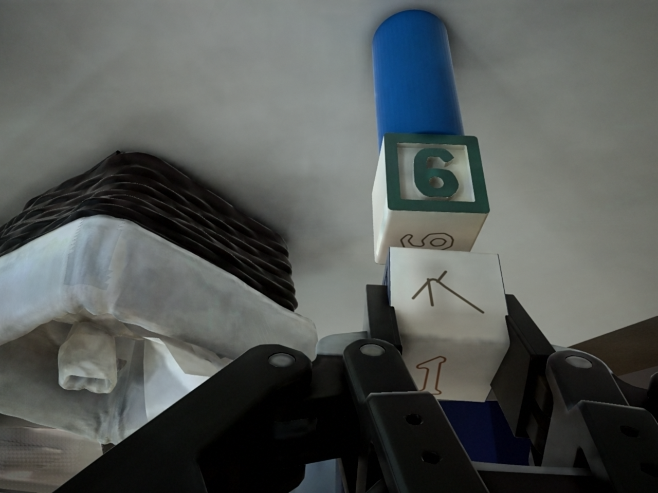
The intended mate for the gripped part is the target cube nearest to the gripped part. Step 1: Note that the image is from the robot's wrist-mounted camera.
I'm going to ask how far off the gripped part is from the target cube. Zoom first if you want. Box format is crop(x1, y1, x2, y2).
crop(310, 160, 550, 400)
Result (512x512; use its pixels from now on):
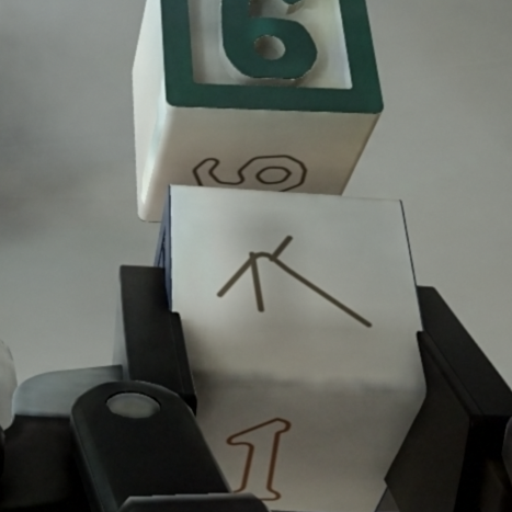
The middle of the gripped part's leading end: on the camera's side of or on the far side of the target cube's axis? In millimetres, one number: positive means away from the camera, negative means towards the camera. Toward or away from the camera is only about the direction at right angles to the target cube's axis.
1.6
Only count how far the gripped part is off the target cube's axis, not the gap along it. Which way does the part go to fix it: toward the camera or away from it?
Toward the camera, 1.6 mm.
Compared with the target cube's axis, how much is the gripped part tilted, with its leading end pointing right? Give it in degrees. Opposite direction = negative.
0
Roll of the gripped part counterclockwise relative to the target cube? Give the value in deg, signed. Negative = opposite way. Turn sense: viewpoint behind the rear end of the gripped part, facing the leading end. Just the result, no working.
1
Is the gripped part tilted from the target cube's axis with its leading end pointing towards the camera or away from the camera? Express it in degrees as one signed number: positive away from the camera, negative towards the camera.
11
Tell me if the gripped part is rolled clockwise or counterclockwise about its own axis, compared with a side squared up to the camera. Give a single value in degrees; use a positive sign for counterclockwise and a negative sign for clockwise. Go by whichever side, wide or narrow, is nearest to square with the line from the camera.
-14
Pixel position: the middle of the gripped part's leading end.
(264, 260)
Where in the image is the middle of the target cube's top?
(253, 172)
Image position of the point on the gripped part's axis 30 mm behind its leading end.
(283, 451)
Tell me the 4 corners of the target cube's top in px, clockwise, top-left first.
(165, 106), (386, 114), (329, 228), (137, 222)
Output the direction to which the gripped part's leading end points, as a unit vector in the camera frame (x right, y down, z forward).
[0.04, -0.74, 0.67]
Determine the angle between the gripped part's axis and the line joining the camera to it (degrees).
51°
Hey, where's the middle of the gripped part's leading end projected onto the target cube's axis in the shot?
(262, 255)
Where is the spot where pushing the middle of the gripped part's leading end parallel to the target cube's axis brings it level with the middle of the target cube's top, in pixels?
(255, 178)
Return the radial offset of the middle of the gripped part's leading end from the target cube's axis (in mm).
1.7 mm
